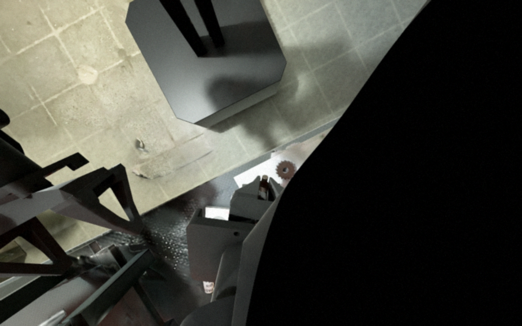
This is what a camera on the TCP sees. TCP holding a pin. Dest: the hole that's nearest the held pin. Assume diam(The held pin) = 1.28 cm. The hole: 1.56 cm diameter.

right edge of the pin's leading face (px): [268, 189]
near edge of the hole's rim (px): [260, 200]
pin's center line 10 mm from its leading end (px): [264, 182]
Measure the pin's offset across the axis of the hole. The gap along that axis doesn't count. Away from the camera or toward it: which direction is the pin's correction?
Away from the camera.
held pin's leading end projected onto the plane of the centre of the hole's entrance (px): [261, 197]
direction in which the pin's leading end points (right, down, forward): [-0.13, 0.78, 0.62]
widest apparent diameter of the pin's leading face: 10 px
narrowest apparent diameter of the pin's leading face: 8 px
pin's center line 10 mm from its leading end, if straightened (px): [263, 182]
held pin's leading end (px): [262, 188]
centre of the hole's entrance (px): [261, 195]
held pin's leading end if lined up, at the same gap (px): [262, 186]
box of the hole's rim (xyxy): [255, 191, 266, 200]
